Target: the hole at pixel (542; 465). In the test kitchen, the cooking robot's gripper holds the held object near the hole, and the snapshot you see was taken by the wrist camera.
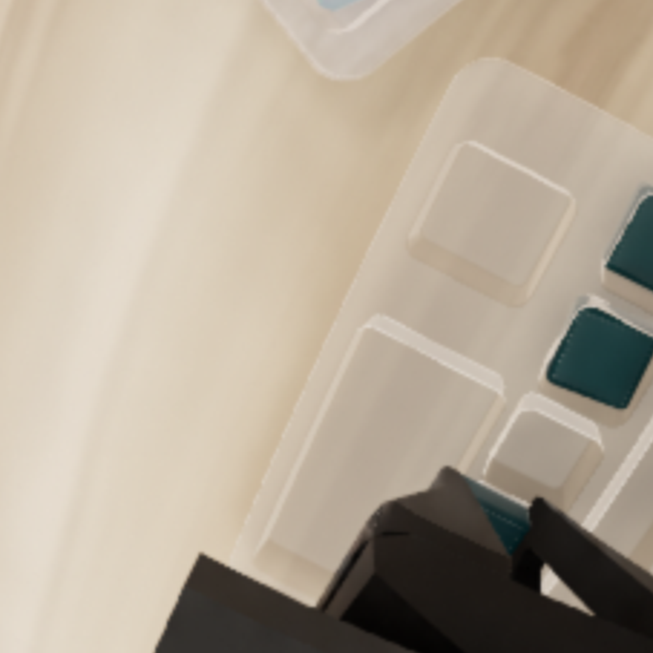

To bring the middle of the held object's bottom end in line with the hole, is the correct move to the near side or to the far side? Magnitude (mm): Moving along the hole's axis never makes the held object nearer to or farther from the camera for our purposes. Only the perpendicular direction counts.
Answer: Near side, 14.7 mm
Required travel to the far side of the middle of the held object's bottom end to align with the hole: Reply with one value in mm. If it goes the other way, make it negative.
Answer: -14.7
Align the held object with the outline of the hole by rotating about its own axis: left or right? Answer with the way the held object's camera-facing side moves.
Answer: Left
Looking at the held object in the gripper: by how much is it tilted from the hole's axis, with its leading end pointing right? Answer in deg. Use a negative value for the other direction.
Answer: -4
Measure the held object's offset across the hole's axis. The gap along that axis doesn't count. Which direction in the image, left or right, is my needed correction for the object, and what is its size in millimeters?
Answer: Right, 14.4 mm
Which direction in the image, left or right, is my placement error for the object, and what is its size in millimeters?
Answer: Left, 14.4 mm
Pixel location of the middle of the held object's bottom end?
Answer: (472,519)
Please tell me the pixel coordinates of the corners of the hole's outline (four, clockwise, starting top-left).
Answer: (523,404), (609,447), (559,522), (476,482)
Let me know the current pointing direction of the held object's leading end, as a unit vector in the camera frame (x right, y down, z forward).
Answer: [0.00, -0.29, 0.96]
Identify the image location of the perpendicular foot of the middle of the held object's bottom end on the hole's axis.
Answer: (541,473)
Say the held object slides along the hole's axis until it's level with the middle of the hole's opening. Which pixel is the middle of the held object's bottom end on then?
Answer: (474,511)
